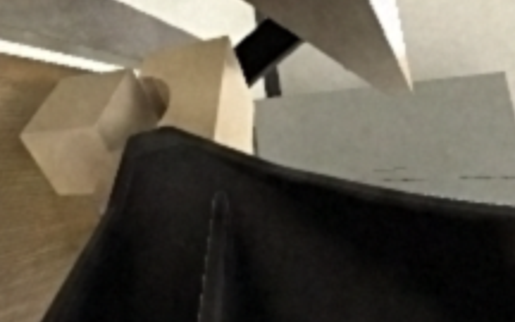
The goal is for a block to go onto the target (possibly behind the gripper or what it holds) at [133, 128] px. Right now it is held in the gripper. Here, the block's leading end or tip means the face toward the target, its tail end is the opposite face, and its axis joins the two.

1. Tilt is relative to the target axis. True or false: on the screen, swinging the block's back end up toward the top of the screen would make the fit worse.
True
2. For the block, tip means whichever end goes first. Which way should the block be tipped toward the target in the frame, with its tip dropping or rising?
rising
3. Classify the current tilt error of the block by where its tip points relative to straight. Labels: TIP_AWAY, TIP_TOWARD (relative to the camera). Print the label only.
TIP_TOWARD
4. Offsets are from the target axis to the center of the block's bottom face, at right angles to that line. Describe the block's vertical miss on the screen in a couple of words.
Too far down
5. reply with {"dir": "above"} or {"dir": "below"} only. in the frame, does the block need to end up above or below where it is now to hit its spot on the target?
{"dir": "above"}
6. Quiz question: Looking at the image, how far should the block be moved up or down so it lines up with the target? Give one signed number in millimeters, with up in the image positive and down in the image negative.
+6.2 mm
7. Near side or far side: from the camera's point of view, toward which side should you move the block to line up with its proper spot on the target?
Far side
